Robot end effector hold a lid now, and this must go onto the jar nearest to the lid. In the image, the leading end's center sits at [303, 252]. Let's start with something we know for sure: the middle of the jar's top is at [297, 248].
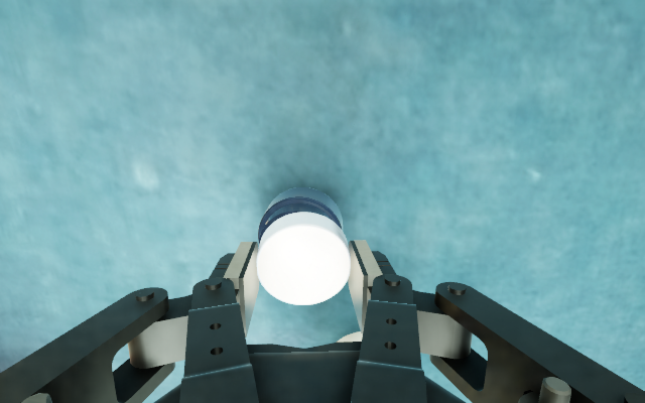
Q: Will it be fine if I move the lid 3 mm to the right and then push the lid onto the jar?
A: Not yet. That move goes the wrong way. Tilt the lid's rear end 6.4° to the left and 3.9° nearer to the camera, pivoting on its leading end. Shift the lid 3 mm to the left. Then guide it straight on.
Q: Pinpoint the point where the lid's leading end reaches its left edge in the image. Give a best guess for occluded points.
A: [259, 244]
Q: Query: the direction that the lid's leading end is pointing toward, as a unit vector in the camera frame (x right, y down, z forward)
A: [-0.05, -0.39, 0.92]
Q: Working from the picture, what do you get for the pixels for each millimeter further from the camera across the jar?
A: 2.0
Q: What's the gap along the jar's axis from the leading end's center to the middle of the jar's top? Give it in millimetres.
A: 4 mm
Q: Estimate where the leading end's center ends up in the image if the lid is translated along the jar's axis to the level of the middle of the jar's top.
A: [304, 248]
